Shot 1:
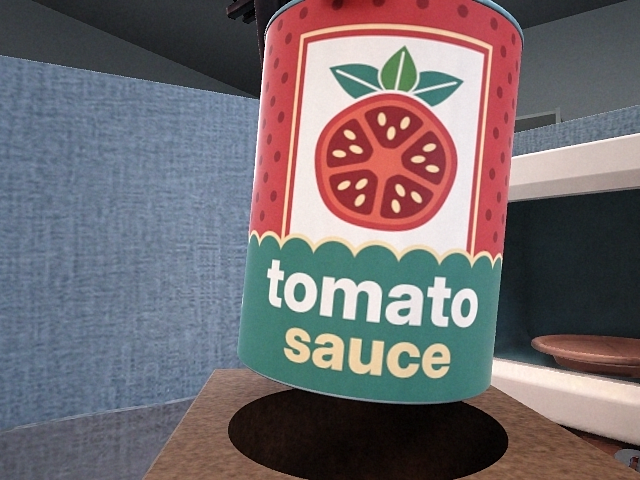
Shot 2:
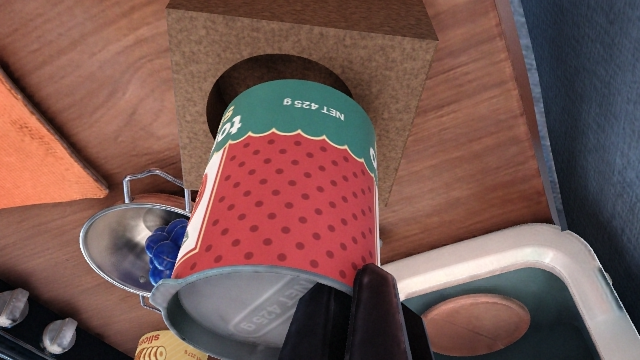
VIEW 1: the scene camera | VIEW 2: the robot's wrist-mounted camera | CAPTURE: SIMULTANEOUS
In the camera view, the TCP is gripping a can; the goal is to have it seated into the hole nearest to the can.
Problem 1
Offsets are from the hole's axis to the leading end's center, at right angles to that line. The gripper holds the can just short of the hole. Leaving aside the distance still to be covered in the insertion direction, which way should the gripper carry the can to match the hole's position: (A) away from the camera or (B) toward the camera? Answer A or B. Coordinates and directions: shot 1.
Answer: B

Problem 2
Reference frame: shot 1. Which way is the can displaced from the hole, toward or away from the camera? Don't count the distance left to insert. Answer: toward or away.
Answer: away

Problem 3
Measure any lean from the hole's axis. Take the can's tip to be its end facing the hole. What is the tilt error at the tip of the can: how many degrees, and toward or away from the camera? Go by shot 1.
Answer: 1.8° away from the camera

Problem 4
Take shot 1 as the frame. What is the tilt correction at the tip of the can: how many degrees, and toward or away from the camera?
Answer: 1.8° toward the camera

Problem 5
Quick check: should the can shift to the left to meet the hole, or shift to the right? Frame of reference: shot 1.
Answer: It should shift to the right.

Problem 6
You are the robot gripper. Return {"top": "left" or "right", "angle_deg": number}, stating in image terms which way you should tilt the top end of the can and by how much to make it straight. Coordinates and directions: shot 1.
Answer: {"top": "left", "angle_deg": 5.3}

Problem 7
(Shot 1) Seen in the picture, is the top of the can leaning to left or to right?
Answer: right
